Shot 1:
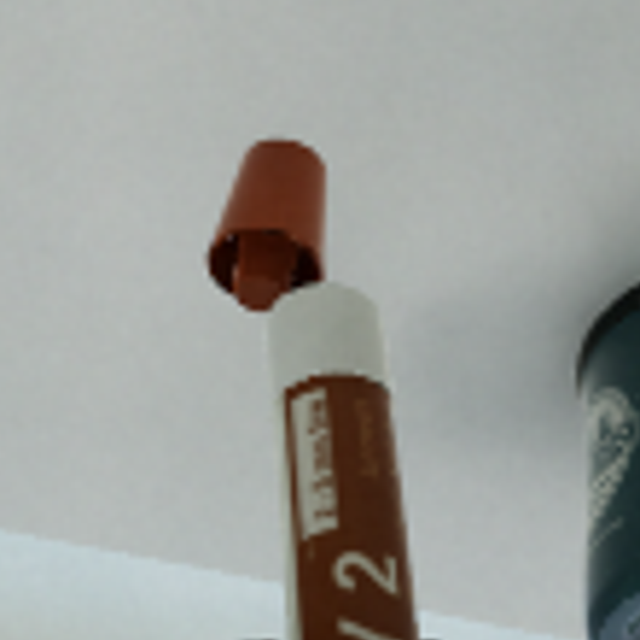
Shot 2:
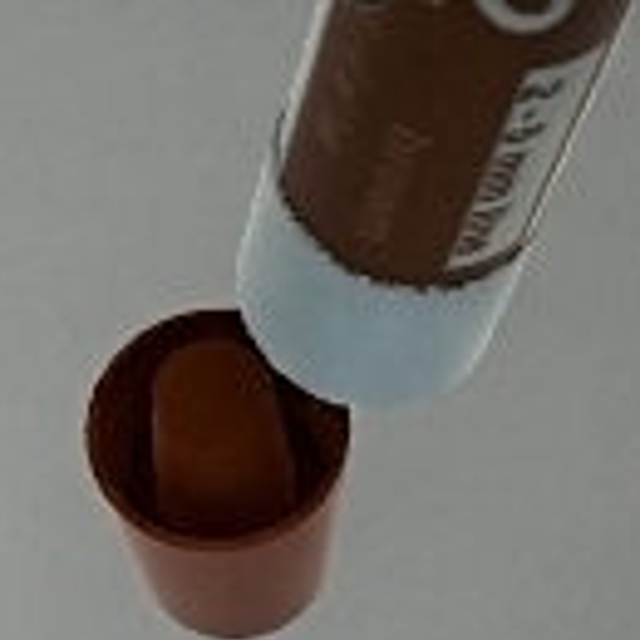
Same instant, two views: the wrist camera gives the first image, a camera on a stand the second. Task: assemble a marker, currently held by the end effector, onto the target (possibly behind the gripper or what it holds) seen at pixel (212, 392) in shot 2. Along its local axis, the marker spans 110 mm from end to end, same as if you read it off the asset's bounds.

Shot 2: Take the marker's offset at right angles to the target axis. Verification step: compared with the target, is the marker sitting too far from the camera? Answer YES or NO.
YES
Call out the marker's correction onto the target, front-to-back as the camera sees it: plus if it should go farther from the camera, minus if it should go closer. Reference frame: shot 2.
-2.9 mm
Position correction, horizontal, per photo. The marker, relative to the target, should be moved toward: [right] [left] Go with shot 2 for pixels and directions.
Left
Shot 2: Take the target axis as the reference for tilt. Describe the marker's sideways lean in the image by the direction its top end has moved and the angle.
Right, 12°
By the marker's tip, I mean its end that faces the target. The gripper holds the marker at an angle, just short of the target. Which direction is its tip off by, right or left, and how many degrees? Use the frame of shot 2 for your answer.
Left, 12 degrees
